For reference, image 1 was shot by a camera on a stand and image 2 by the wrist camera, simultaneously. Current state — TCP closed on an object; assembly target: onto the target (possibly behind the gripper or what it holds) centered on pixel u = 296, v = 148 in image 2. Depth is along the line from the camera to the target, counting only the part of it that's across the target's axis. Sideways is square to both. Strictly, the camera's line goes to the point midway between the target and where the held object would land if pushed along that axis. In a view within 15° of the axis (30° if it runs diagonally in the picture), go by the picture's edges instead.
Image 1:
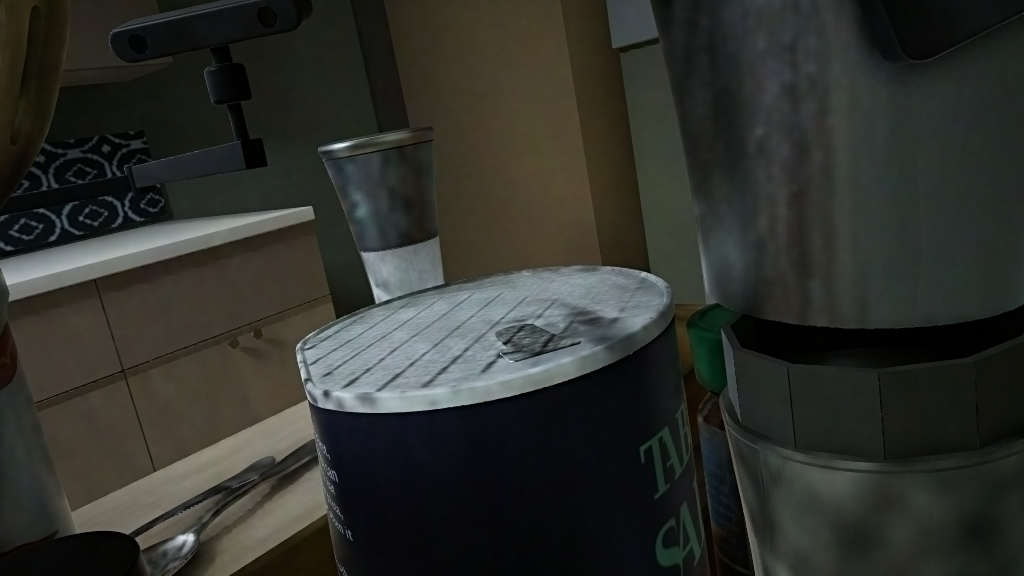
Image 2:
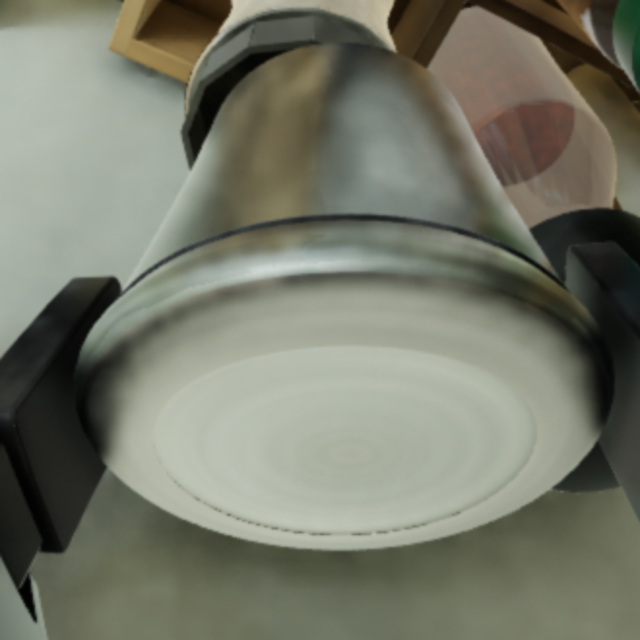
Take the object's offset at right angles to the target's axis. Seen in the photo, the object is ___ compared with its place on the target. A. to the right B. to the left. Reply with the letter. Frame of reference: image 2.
A

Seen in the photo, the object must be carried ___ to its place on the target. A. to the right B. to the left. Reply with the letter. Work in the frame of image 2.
B

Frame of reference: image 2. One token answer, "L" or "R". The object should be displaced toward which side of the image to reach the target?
L

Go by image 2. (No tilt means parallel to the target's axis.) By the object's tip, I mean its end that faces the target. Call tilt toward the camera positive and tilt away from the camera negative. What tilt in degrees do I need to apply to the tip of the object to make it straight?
-4°

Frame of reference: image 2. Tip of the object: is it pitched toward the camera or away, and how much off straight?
Toward, 4°
